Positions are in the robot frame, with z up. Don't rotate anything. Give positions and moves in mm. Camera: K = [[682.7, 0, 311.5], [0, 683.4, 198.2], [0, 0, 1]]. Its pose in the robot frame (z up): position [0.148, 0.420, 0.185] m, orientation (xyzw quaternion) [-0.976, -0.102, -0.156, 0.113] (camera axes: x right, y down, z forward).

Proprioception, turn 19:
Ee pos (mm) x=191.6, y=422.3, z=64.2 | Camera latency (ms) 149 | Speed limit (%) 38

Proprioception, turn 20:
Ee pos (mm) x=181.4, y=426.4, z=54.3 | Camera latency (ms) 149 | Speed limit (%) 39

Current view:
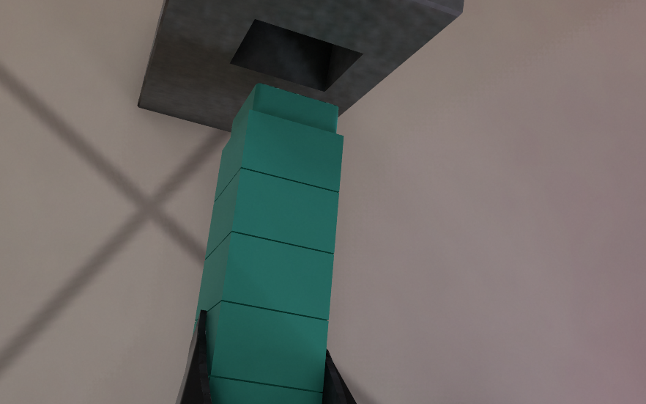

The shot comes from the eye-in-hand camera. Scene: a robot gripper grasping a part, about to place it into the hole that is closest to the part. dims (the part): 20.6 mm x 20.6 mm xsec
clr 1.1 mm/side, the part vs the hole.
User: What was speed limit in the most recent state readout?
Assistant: 39%

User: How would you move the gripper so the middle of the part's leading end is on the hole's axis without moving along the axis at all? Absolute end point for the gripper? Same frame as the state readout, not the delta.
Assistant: x=179.0, y=426.4, z=63.2

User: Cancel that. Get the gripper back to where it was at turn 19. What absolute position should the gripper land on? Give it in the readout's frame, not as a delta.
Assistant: x=191.6, y=422.3, z=64.2
